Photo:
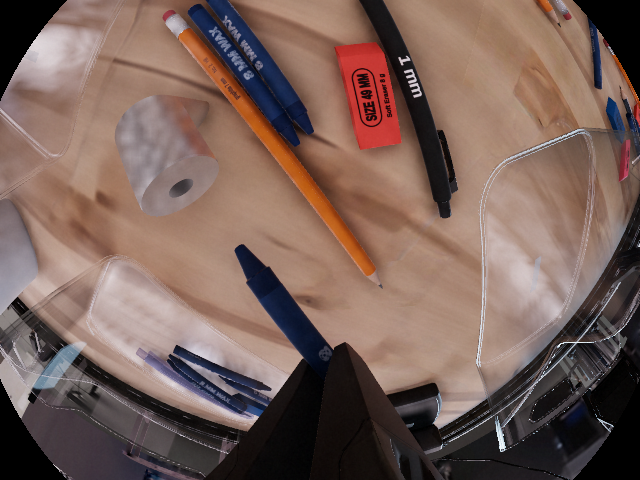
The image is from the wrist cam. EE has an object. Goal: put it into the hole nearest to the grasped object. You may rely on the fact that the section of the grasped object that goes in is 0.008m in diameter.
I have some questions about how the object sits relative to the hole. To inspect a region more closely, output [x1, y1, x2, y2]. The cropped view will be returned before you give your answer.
[80, 90, 330, 340]
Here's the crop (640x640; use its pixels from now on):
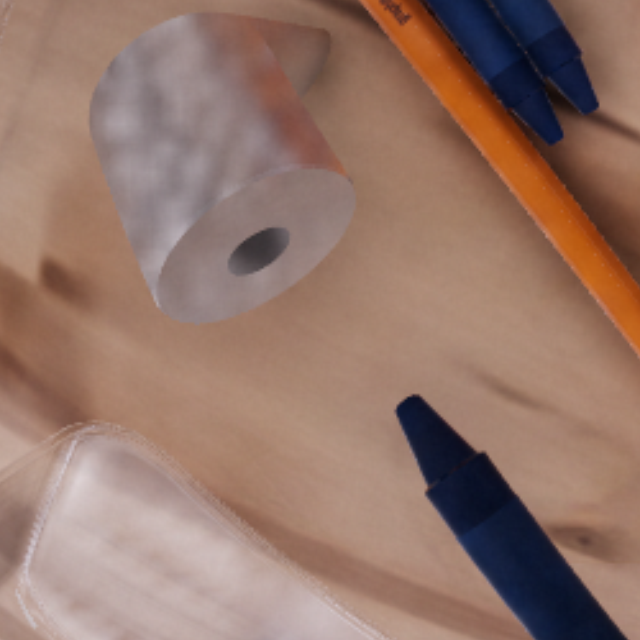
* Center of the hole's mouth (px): (259, 251)
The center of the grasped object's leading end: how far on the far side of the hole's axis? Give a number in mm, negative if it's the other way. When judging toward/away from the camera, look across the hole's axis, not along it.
-3.9
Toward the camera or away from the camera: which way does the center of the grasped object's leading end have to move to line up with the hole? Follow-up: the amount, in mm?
3.9 mm away
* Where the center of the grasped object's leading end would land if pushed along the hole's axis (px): (288, 214)
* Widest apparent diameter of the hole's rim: 72 px
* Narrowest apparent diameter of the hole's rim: 34 px
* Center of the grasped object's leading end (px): (405, 400)
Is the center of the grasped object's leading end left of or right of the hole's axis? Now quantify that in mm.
5.3 mm right
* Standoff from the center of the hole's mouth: 26.7 mm
